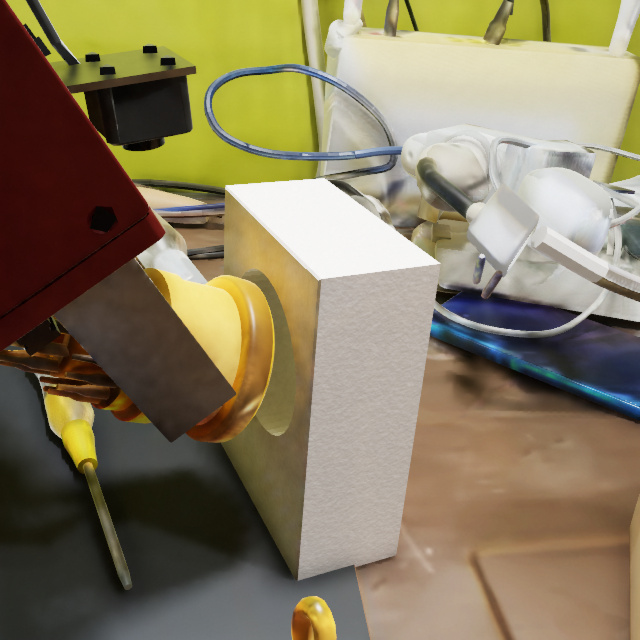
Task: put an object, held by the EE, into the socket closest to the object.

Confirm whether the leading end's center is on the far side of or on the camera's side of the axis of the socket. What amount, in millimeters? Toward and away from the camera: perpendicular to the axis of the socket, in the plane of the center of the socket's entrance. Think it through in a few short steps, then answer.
Leading end at x=231, y=360, socket at x=262, y=352
Gap along the axis ≈ 11.5 mm
Pushed straight in, it lands at x=263, y=355
Its miss has a component of 0.1 px towards the camera
Scale that way ≈ 0.94 px/mm
Offset = 0.1 / 0.94 = 0.1 mm
So: 0.1 mm to the camera's side

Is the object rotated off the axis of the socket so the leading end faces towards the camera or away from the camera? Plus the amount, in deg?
15° away

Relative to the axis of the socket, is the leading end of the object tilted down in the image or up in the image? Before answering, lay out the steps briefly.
Leading end at x=231, y=360
50 mm back along its center line: x=92, y=335
If it were straight, that would be at x=82, y=385
The difference has a component of 46.4 px up in the image
At about 3.19 px/mm, that's 46.4 / 3.19 = 14.5 mm
Its rear end leans asin(14.5 / 50) = 17° that way, so its leading end points down in the image
So: down
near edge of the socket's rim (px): x=292, y=347
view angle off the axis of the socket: 71°
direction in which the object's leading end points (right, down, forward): [0.79, 0.18, 0.58]
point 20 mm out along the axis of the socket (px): x=207, y=361
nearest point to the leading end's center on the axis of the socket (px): x=231, y=357
